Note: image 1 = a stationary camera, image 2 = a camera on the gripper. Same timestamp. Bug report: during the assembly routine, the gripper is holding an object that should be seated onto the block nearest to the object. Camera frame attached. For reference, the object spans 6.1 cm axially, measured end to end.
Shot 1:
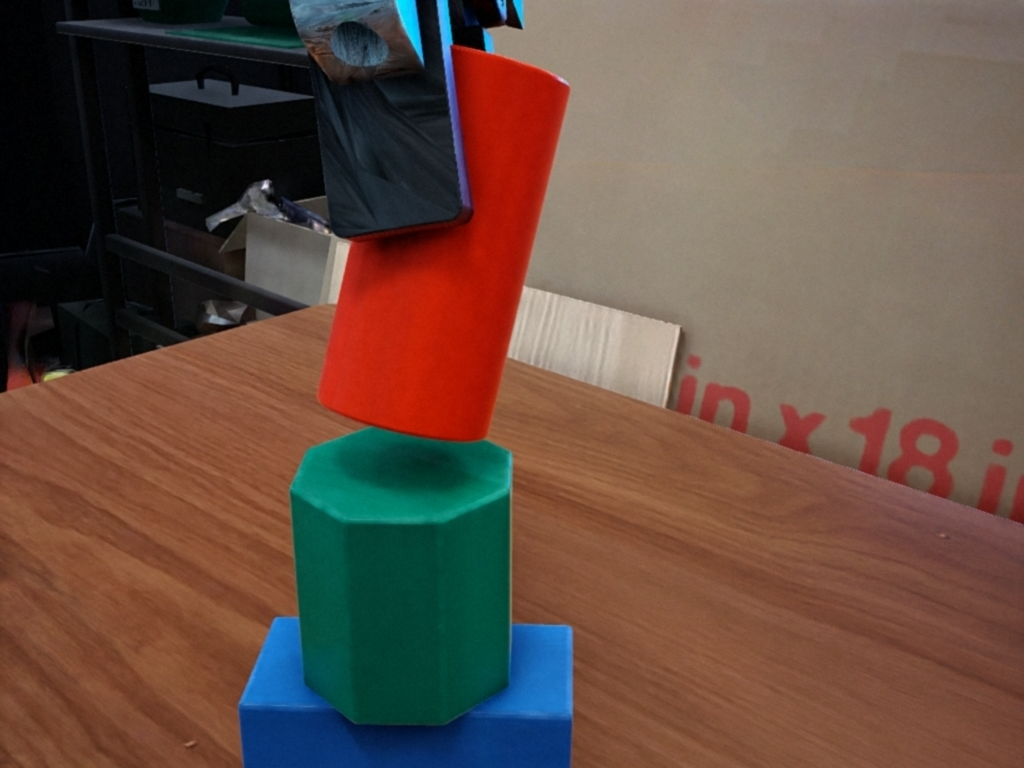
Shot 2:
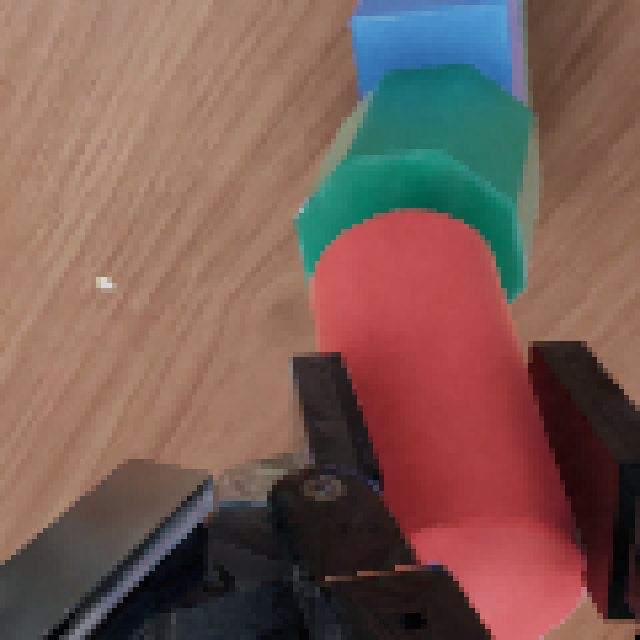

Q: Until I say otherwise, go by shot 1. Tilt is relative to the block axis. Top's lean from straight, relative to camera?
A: 12.9° away from the camera.
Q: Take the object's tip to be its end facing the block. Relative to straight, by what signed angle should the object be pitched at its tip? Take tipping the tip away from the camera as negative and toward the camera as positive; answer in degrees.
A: -12.9°
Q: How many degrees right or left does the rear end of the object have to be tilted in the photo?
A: 14.8° left.
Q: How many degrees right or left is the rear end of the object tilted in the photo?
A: 14.8° right.
